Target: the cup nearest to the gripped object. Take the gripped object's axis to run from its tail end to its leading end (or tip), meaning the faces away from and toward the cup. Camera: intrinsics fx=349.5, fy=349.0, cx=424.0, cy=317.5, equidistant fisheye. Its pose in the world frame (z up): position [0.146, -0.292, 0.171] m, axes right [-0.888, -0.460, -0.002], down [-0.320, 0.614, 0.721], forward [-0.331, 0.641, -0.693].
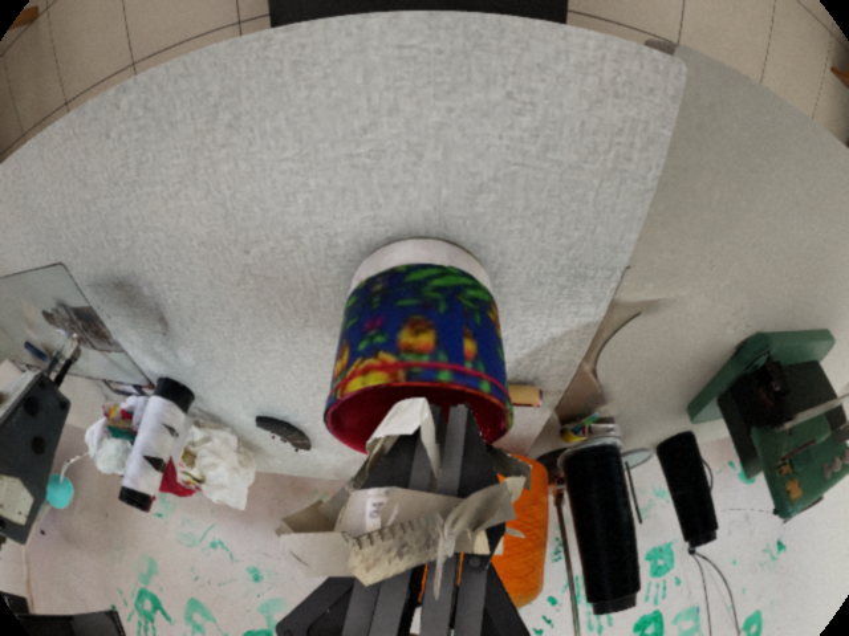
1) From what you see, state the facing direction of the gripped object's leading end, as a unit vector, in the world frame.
[-0.06, 0.08, -0.99]
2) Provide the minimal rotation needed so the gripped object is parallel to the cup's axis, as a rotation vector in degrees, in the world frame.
[-4, -4, 0]
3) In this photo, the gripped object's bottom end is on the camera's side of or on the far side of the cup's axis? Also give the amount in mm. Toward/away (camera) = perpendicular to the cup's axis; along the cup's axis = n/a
camera's side, 13.4 mm
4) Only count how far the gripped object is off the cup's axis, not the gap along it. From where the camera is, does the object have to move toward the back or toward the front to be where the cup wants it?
back
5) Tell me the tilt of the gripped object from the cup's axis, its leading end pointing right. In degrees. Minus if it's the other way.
1.1
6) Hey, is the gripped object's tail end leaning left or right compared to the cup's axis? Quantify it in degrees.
left, 1.1°
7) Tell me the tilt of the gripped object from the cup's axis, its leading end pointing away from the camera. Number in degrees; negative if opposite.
5.6
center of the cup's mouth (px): (418, 429)
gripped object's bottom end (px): (438, 452)
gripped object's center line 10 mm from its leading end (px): (438, 476)
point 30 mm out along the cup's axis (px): (417, 496)
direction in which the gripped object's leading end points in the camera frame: [0.02, -0.65, 0.76]
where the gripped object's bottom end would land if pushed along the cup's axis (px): (438, 415)
